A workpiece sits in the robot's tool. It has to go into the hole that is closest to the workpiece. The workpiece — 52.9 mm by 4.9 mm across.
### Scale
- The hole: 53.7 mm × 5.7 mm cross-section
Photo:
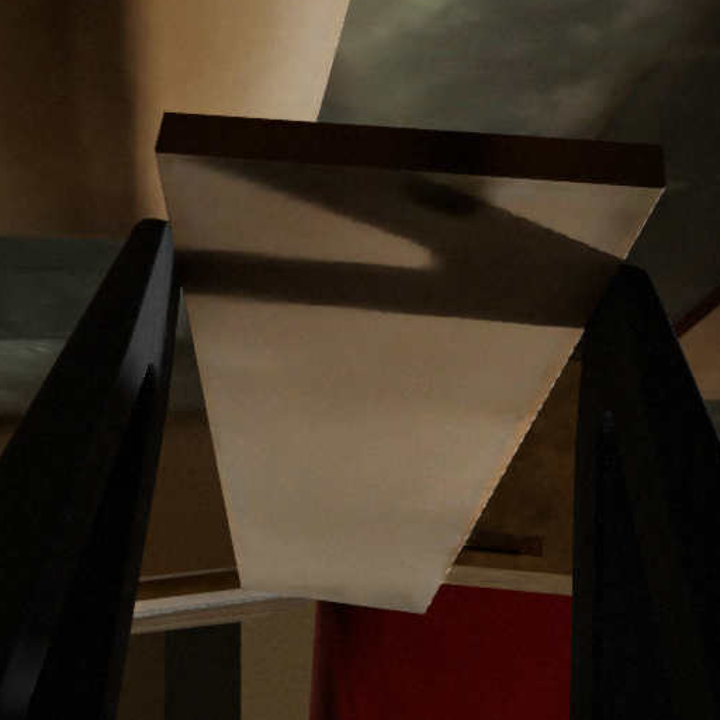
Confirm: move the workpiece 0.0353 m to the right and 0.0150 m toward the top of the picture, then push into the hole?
Not yet. Swing the workpiece's tail end 6° toward the bottom of the picture, pivoting on its leading end. Turn it 2° anticlockwise, as seen from its tail end. Then make that move, and push it straight in.
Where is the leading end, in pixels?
(332, 593)
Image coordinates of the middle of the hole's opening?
(451, 538)
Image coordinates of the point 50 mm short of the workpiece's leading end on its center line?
(338, 553)
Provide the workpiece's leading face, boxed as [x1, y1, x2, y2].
[241, 572, 425, 614]
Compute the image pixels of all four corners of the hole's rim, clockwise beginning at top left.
(361, 520), (542, 536), (542, 557), (360, 540)
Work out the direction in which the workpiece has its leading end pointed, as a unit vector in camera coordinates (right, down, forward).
[0.00, 0.55, 0.84]
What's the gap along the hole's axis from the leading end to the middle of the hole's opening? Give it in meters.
Unclear from nearly end-on: about 0.0000 to 0.0260 m. A side view would settle it.
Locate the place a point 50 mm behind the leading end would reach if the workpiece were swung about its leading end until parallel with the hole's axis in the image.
(336, 576)
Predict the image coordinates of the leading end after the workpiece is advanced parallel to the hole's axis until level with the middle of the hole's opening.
(332, 593)
